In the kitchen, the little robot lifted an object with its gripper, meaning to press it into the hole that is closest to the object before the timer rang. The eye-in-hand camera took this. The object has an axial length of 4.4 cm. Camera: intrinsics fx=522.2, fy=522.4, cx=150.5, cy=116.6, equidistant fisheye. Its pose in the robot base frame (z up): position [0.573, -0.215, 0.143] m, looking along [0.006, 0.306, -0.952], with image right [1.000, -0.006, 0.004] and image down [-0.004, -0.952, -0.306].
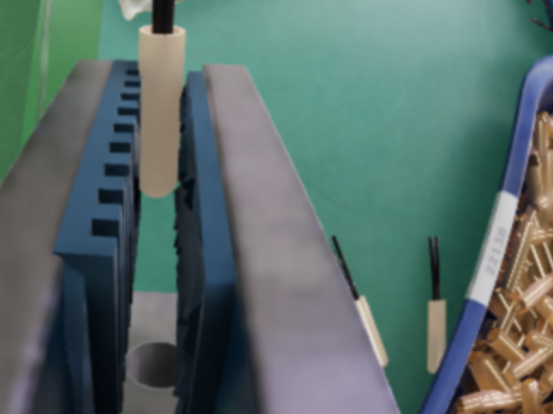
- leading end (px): (156, 190)
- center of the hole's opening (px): (160, 364)
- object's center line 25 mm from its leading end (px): (162, 14)
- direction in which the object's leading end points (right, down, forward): [-0.03, 0.92, 0.39]
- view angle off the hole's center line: 46.1 deg
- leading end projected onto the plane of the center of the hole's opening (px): (146, 354)
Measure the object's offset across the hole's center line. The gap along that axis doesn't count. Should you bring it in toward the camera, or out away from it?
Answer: In toward the camera
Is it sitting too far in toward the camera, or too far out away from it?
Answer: Too far out away from it
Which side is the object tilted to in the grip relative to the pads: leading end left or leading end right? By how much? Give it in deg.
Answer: 0.0 deg
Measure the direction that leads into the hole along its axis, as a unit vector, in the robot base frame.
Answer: [-0.05, -0.82, -0.57]
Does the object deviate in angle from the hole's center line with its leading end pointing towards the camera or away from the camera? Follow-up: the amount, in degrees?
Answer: away, 6.2 deg
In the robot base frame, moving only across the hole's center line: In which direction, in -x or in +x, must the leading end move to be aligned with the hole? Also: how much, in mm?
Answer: +x, 2.2 mm
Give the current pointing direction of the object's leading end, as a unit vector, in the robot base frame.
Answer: [-0.03, -0.76, -0.65]
